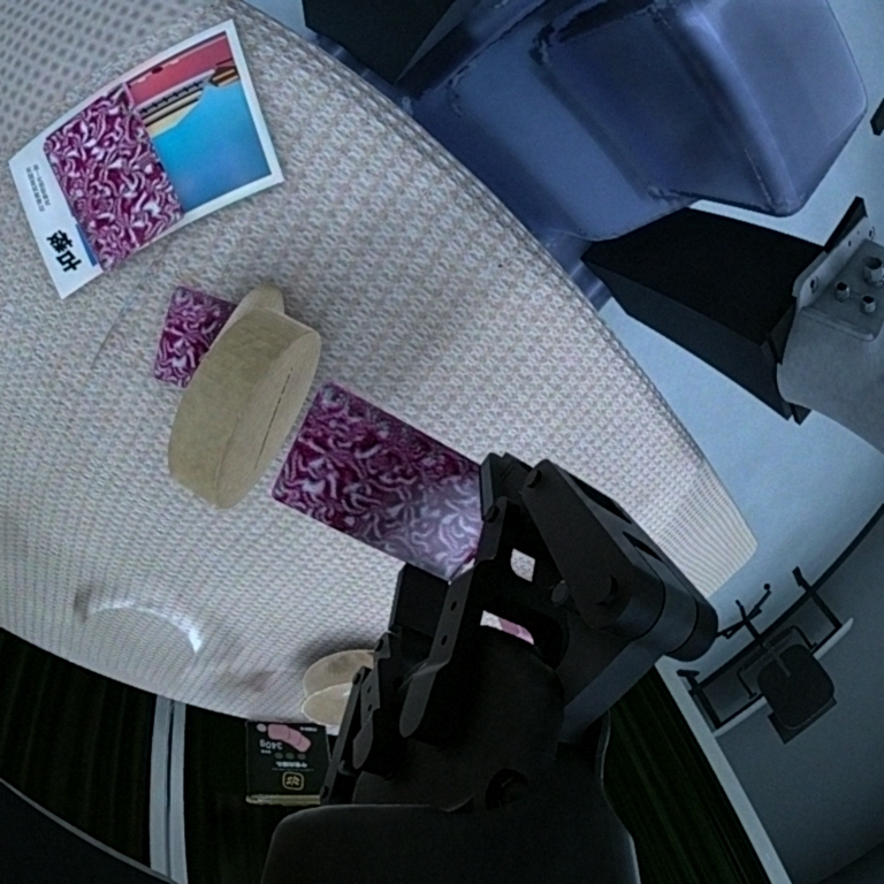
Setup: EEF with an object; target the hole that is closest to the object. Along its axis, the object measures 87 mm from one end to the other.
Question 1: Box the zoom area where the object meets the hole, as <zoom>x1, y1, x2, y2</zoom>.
<zoom>80, 100, 580, 600</zoom>
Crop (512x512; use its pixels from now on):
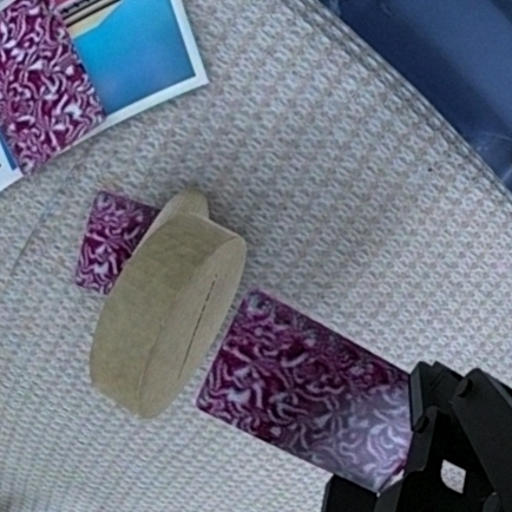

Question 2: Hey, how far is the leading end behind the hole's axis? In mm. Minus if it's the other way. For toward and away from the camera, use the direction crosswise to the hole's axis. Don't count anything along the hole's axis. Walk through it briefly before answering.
Leading end at [218, 350], hole at [195, 330]
Gap along the axis ≈ 20.2 mm
Pushed straight in, it lands at [173, 324]
Its miss has a component of 22.3 px toward the viewer
Scale that way ≈ 0.66 px/mm
Offset = 22.3 / 0.66 = 33.8 mm
=> -33.8

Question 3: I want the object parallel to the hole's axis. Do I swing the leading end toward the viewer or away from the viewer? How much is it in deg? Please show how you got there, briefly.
If it were straight, the object would be seen about 79° from end-on
It's seen about 85° from end-on
Its tail end leans 85 - 79 = 6° away from the viewer, so its leading end points toward the viewer
=> 6° away
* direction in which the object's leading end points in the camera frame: [-0.85, -0.47, -0.22]
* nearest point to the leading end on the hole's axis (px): [234, 351]
